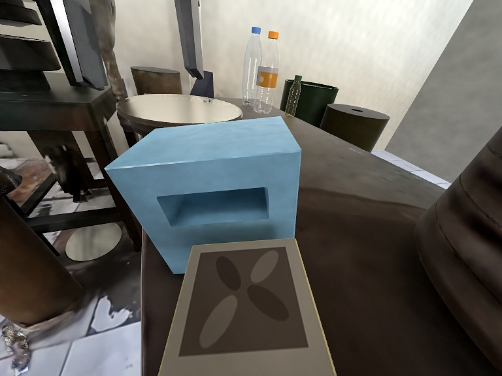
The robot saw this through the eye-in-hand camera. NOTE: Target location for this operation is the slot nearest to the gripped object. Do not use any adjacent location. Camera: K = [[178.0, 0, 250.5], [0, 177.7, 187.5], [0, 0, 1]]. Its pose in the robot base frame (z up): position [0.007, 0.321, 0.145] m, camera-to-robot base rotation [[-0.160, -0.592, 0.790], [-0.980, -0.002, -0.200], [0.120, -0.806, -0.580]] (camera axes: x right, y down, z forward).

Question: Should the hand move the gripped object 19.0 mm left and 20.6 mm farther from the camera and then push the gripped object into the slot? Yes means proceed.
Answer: No. That move goes the wrong way. Shift the gripped object 19.0 mm left and 20.6 mm closer to the camera. Then push it straight in.
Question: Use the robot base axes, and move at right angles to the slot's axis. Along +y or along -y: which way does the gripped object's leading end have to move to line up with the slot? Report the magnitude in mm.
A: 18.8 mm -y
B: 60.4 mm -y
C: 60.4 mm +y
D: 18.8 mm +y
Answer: D
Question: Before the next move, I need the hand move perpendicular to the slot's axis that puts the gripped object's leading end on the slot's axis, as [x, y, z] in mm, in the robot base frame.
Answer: [2.6, 18.8, 20.6]
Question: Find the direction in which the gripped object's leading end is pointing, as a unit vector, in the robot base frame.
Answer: [0.99, -0.12, 0.00]
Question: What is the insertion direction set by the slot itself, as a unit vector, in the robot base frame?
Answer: [0.99, -0.14, 0.00]
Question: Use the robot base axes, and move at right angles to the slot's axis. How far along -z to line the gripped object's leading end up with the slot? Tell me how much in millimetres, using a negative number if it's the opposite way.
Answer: -20.6
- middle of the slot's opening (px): (215, 208)
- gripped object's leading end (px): (245, 251)
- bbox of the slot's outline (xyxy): [155, 186, 269, 226]
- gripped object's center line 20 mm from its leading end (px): (245, 287)
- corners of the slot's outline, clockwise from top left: (155, 196), (268, 186), (269, 218), (171, 226)
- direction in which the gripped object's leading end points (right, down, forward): [-0.04, -0.59, 0.81]
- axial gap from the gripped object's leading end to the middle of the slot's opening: 13.0 mm
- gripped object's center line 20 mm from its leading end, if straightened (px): (245, 287)
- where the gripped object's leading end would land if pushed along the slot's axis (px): (245, 234)
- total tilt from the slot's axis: 1 degree
